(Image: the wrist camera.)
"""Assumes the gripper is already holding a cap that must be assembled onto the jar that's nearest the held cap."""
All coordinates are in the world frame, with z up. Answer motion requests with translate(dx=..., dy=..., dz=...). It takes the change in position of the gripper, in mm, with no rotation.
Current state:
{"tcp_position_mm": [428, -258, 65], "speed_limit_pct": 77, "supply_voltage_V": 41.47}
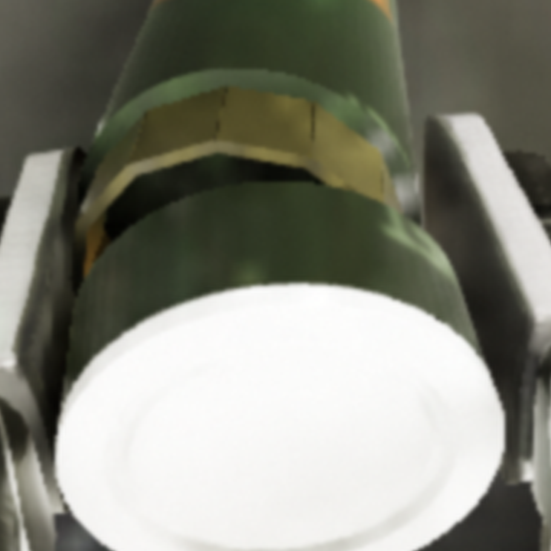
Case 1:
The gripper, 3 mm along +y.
translate(dx=0, dy=3, dz=0)
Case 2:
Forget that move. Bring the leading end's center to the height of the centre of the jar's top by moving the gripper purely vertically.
translate(dx=0, dy=0, dz=-4)
